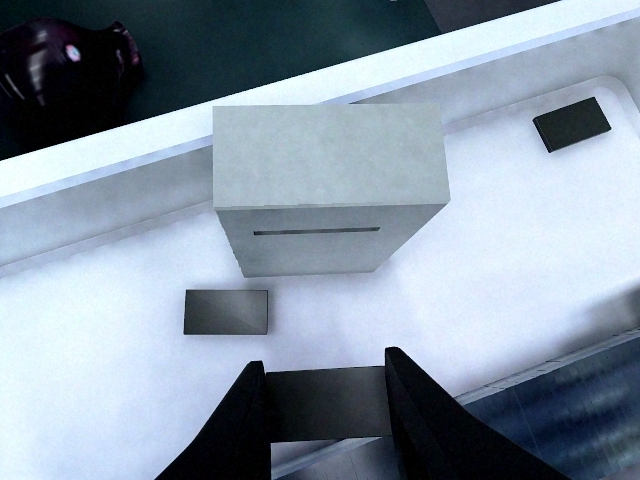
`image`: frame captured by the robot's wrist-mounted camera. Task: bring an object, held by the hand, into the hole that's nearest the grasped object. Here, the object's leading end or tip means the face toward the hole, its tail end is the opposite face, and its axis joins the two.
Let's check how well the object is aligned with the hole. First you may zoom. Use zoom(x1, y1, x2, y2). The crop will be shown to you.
zoom(130, 190, 420, 480)
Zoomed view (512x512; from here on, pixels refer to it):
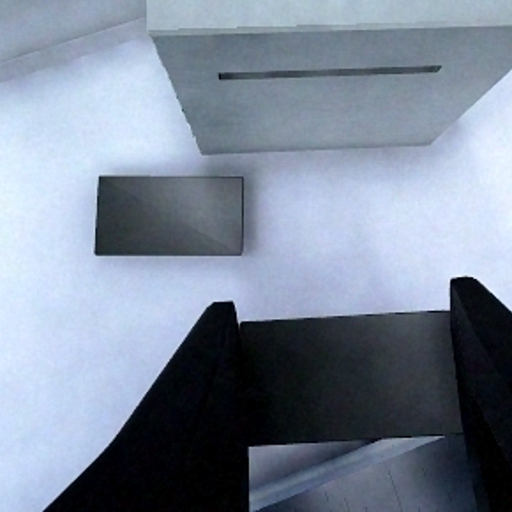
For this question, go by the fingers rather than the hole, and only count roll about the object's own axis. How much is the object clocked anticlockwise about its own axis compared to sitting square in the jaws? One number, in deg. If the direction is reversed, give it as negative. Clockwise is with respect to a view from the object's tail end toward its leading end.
+1
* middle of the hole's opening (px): [330, 72]
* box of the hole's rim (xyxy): [217, 65, 442, 80]
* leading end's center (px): [346, 315]
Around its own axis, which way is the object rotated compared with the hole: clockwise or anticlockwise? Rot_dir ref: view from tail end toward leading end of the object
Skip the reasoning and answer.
anticlockwise
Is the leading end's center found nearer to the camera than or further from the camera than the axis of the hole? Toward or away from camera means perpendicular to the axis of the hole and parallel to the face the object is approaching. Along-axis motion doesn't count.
further
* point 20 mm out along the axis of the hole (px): [338, 226]
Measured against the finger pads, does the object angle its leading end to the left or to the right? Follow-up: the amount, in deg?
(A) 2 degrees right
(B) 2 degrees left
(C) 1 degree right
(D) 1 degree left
A
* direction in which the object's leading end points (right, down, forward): [-0.06, -0.97, 0.24]
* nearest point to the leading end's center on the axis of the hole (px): [343, 317]
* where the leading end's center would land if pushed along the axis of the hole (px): [333, 83]
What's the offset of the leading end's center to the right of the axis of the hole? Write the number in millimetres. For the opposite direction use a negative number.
+0.4
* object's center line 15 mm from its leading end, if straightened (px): [353, 437]
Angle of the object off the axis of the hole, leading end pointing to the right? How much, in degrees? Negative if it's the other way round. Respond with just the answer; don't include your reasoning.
0
